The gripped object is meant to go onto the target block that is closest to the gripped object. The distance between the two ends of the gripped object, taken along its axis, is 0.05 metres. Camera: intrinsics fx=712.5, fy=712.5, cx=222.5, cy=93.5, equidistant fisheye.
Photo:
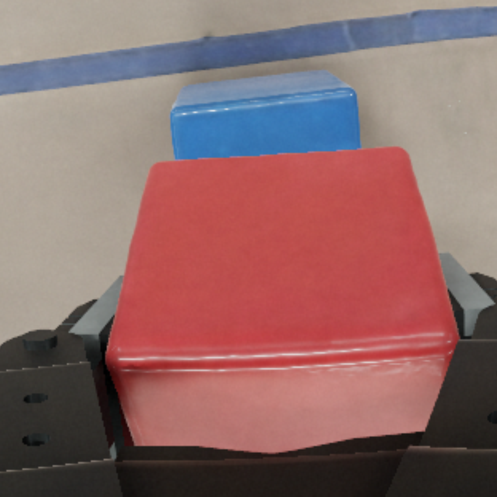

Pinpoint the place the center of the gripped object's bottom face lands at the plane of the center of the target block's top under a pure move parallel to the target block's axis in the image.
(271, 192)

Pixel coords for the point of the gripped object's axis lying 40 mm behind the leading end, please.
(287, 405)

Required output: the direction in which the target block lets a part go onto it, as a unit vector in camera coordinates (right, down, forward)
[0.00, -0.13, 0.99]

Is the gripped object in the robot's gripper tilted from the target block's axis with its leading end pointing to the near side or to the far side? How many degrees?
near side, 20 degrees

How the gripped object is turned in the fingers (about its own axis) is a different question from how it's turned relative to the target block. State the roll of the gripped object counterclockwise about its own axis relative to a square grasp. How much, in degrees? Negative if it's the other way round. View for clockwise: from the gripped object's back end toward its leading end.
-1

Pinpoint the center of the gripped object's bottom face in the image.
(284, 246)

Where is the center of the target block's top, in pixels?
(272, 193)

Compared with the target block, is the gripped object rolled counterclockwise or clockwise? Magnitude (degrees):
clockwise, 1 degree

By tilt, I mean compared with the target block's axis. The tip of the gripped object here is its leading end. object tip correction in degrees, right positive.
-8

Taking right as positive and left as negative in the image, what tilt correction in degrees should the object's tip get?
-8°

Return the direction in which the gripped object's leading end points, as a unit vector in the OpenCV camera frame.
[0.05, -0.49, 0.87]
